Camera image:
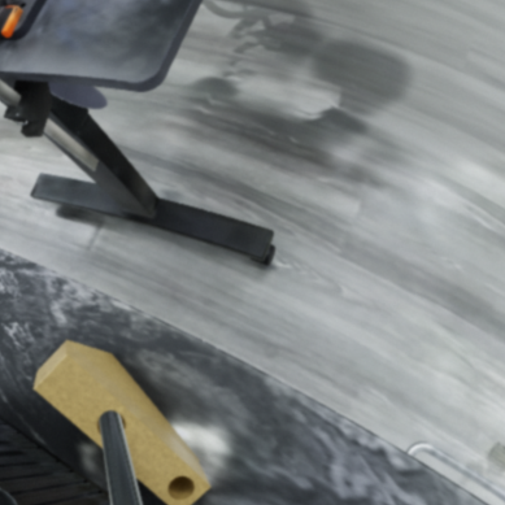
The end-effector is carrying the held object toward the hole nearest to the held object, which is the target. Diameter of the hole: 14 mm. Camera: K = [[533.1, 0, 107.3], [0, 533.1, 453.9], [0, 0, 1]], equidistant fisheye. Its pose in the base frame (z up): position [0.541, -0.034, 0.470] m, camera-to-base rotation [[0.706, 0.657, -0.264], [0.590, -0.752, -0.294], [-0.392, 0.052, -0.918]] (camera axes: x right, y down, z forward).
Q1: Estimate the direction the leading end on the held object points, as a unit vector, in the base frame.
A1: [-0.55, 0.00, -0.83]
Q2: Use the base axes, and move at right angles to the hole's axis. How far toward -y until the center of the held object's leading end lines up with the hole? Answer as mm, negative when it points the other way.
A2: 4.7
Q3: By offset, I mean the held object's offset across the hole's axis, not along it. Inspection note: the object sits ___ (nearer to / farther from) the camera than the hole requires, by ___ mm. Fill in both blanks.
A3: Nearer to, 6.9 mm
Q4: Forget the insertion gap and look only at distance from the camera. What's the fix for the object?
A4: Move it away from the camera.
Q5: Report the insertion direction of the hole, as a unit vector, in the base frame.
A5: [-0.55, 0.00, -0.83]
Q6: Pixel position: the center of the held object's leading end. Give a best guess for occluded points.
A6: [110, 420]
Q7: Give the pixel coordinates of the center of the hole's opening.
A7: [111, 425]
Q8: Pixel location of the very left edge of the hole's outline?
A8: [97, 428]
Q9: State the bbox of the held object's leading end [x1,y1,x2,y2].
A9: [99, 410, 121, 431]
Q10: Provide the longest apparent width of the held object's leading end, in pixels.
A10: 22 px
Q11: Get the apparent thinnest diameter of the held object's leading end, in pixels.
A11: 21 px
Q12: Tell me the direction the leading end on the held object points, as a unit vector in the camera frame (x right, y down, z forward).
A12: [-0.06, -0.40, 0.91]
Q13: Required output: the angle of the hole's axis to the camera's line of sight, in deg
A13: 21 degrees
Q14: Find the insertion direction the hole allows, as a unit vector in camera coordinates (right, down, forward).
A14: [-0.06, -0.41, 0.91]
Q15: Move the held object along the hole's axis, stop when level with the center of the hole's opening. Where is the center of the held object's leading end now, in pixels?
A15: [108, 412]
